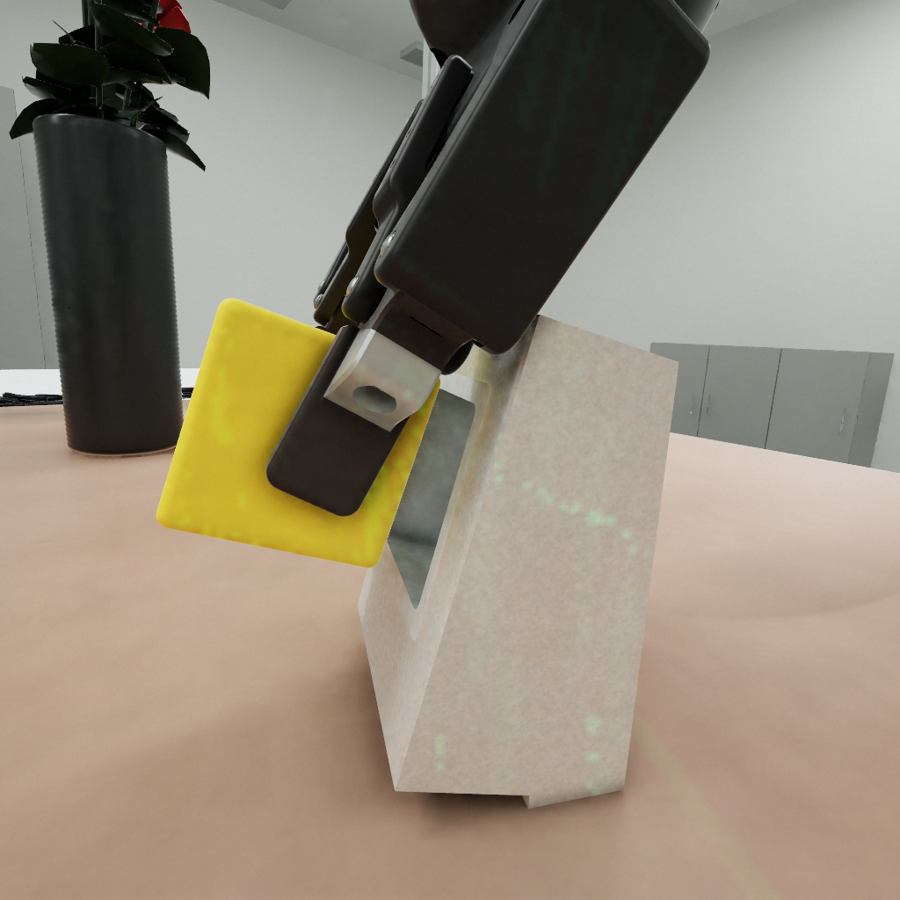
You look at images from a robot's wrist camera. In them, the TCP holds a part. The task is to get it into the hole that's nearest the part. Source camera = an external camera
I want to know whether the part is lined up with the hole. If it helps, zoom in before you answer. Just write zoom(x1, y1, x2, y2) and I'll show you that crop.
zoom(50, 250, 510, 710)
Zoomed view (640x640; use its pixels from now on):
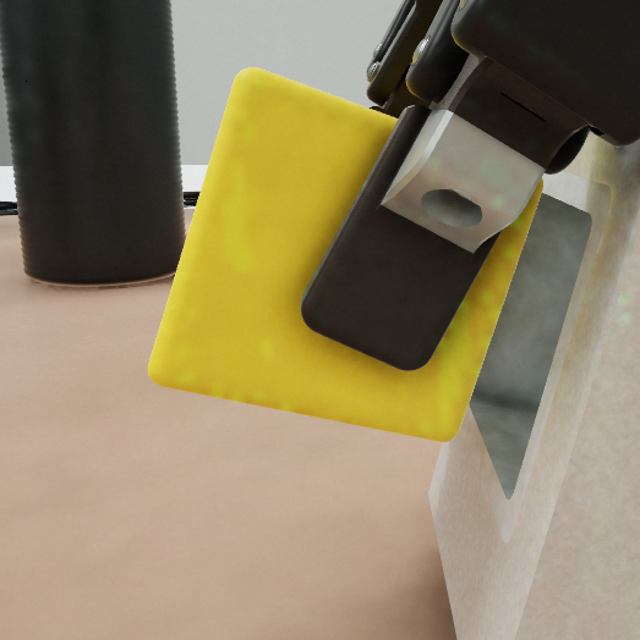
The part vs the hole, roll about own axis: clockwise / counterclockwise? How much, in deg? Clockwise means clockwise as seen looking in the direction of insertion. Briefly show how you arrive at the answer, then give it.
Across its leading end, its midline runs from (431, 397) to (510, 166)
Matched to the hole, that would run from (430, 396) to (511, 166)
So it's rolled about 1° counterclockwise
Answer: counterclockwise, 1 degree
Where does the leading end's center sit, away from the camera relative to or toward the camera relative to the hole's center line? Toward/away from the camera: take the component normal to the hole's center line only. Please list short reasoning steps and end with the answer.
Leading end at (470, 283), hole at (518, 323)
Gap along the axis ≈ 10.6 mm
Pushed straight in, it lands at (519, 295)
Its miss has a component of 5.0 px away from the camera
Scale that way ≈ 1.31 px/mm
Offset = 5.0 / 1.31 = 3.8 mm
Answer: away
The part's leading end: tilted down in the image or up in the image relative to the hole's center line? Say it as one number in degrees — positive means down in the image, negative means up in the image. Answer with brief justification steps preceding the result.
Leading end at (470, 283)
50 mm back along its center line: (207, 207)
If it were straight, that would be at (205, 222)
The difference has a component of 14.7 px up in the image
At about 5.59 px/mm, that's 14.7 / 5.59 = 2.6 mm
Its rear end leans asin(2.6 / 50) = 3° that way, so its leading end points down in the image
Answer: +3
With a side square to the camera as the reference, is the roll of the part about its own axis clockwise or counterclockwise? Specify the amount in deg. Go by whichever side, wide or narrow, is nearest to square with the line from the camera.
clockwise, 8 degrees
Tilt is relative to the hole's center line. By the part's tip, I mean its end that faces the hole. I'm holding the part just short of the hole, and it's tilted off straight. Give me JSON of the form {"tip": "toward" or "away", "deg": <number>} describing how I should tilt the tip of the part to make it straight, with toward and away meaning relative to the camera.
{"tip": "toward", "deg": 5}
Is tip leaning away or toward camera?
away
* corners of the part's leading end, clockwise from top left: (479, 158), (551, 177), (457, 447), (411, 359)
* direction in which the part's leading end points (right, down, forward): [0.88, 0.27, 0.39]
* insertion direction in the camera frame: [0.93, 0.22, 0.30]
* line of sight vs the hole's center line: 74 degrees
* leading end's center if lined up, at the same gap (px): (467, 312)
